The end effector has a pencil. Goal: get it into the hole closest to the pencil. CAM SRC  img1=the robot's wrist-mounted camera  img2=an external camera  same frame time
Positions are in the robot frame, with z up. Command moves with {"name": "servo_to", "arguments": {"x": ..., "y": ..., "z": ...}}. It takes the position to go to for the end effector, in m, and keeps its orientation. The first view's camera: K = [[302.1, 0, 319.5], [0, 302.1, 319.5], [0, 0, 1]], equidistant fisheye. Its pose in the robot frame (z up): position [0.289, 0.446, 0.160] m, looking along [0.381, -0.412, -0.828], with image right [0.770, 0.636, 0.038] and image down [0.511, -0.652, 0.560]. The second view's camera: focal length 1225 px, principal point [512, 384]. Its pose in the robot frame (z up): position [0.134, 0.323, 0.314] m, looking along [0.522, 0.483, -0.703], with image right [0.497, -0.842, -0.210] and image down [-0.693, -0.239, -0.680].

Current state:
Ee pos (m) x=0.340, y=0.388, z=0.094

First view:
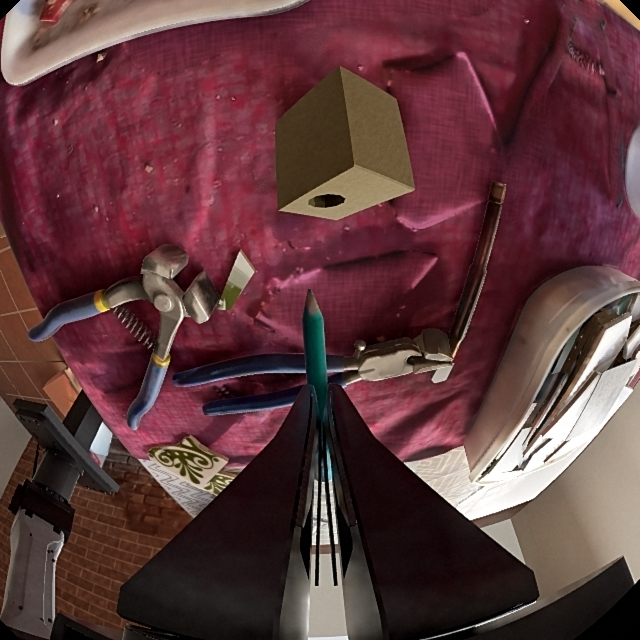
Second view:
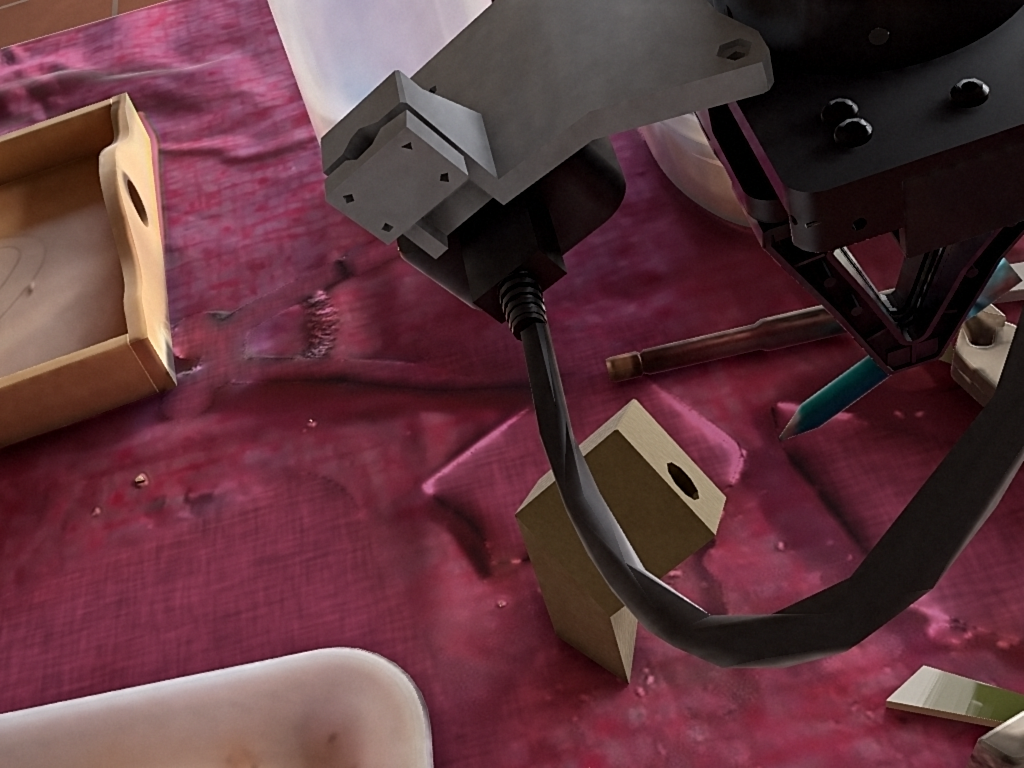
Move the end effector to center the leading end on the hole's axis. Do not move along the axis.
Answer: {"name": "servo_to", "arguments": {"x": 0.345, "y": 0.394, "z": 0.096}}
